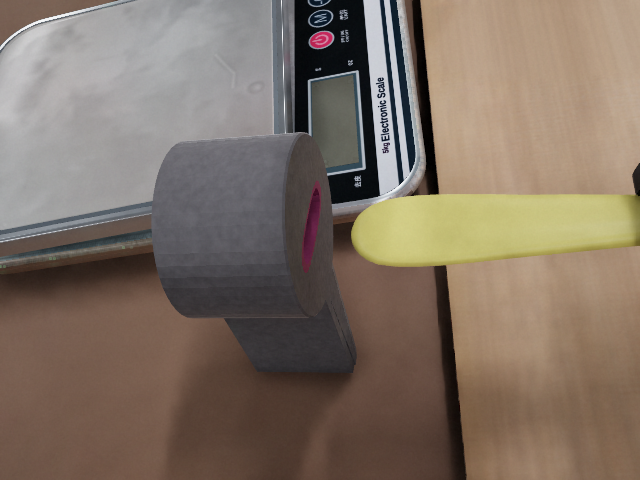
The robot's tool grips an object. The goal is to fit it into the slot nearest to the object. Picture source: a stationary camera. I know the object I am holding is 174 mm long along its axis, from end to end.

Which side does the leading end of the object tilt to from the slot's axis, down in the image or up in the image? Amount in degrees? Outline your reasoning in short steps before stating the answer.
Leading end at [351, 232]
50 mm back along its center line: [546, 225]
If it were straight, that would be at [546, 225]
The difference has a component of 0.5 px up in the image
At about 3.98 px/mm, that's 0.5 / 3.98 = 0.1 mm
Its rear end leans asin(0.1 / 50) = 0° that way
Final answer: 0°

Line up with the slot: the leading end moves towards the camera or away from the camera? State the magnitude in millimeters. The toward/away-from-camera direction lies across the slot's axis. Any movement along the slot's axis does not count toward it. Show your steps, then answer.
Leading end at [351, 232], slot at [312, 224]
Gap along the axis ≈ 12.1 mm
Pushed straight in, it lands at [308, 234]
Its miss has a component of 3.8 px towards the camera
Scale that way ≈ 0.96 px/mm
Offset = 3.8 / 0.96 = 4.0 mm
Final answer: Away, 4.0 mm

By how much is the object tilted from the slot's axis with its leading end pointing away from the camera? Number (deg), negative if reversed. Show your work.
If it were straight, the object would be seen about 78° from end-on
It's seen about 77° from end-on
Its rear end leans 78 - 77 = 1° towards the camera, so its leading end points away from the camera
Final answer: +1

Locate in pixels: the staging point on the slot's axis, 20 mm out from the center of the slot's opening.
[383, 222]

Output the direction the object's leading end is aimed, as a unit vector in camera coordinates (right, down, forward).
[-0.96, 0.04, 0.27]

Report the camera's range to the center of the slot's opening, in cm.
20.1 cm

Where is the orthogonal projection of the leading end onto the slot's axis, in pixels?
[354, 223]
